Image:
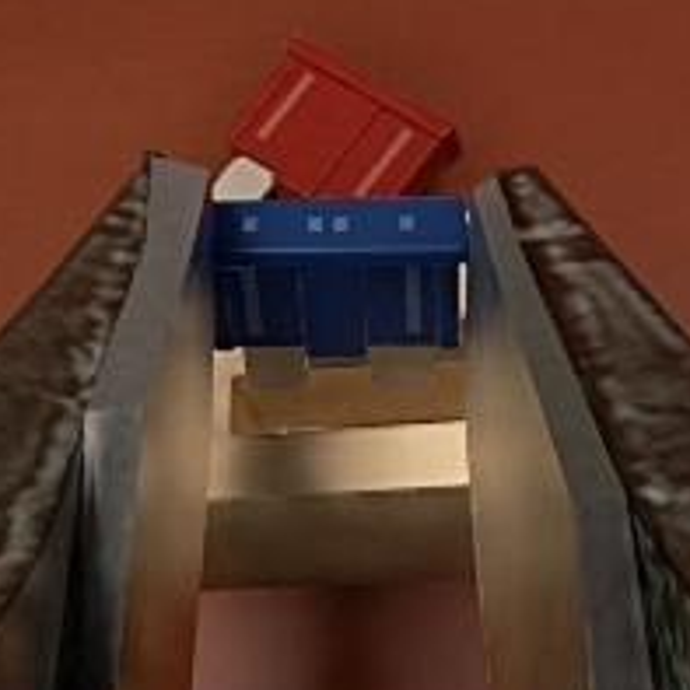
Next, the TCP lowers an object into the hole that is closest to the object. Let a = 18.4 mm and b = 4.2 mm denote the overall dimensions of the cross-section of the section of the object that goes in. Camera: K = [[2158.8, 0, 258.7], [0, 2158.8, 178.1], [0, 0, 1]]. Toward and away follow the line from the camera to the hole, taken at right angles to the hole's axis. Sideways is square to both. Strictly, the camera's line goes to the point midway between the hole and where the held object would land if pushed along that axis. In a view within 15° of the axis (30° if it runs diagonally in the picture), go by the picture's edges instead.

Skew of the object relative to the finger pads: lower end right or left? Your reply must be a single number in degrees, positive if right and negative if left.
4

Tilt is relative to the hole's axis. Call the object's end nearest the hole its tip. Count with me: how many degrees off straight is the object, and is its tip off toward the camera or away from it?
8 degrees, toward the camera.

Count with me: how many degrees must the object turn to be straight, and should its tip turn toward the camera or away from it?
8 degrees, away from the camera.

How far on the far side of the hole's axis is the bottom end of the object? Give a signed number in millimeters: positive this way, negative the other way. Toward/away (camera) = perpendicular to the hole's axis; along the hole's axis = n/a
0.2
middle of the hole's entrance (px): (350, 397)
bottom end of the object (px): (341, 386)
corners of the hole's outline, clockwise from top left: (230, 375), (474, 358), (475, 420), (228, 436)
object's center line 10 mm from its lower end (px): (334, 307)
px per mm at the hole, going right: 12.8
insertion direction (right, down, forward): [0.21, 0.47, 0.86]
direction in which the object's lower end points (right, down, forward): [0.07, 0.65, 0.76]
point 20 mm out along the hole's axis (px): (301, 287)
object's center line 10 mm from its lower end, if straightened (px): (316, 332)
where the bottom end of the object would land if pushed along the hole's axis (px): (346, 397)
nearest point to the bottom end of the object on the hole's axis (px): (345, 386)
